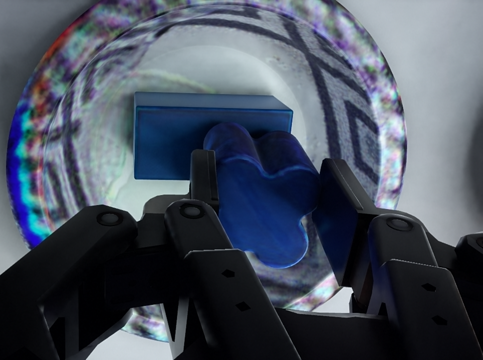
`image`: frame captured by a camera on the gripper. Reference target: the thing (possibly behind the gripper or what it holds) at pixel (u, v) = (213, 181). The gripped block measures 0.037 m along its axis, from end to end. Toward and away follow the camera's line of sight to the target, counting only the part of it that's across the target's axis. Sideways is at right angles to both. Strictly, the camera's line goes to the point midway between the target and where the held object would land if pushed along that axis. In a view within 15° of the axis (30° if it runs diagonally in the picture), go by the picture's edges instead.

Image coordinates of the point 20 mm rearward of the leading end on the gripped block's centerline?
[252, 193]
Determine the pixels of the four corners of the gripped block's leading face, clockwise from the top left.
[208, 117], [306, 134], [281, 222], [189, 207]
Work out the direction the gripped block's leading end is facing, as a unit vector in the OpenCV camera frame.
[0.03, -0.38, 0.92]
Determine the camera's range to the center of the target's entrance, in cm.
20.8 cm
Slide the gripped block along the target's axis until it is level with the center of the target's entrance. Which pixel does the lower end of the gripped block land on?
[244, 169]
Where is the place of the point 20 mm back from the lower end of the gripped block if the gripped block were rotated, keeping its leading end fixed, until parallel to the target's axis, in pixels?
[258, 191]
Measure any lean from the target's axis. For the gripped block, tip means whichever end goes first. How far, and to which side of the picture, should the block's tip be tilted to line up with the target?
6° to the left
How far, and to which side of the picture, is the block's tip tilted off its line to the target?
6° to the right
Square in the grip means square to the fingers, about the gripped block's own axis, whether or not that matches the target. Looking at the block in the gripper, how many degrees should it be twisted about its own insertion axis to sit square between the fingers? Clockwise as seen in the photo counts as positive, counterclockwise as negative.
-6°
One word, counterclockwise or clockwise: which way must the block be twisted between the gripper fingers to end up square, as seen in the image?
counterclockwise
